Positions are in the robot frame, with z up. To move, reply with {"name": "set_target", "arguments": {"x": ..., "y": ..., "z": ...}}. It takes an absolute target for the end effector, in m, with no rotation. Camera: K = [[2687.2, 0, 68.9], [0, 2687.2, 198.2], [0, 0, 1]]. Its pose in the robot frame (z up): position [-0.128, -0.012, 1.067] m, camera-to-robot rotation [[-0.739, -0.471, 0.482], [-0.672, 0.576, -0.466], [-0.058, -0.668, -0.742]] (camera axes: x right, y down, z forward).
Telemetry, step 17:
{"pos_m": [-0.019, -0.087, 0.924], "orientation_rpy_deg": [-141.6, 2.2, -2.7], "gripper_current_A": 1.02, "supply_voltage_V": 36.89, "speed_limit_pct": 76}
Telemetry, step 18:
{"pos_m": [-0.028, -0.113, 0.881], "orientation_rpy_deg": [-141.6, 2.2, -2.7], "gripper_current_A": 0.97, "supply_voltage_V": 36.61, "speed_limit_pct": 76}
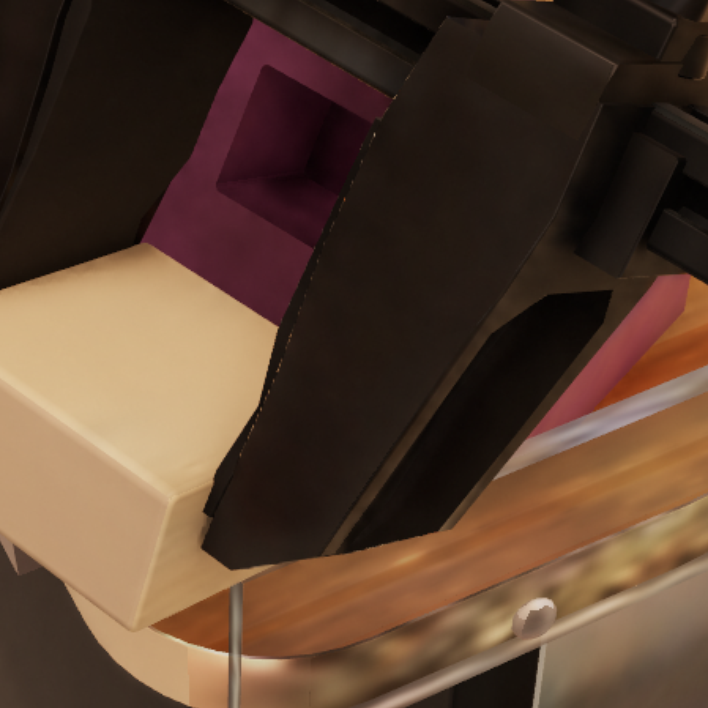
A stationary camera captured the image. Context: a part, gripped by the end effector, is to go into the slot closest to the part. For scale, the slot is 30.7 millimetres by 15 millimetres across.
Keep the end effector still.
{"name": "set_target", "arguments": {"x": -0.028, "y": -0.113, "z": 0.881}}
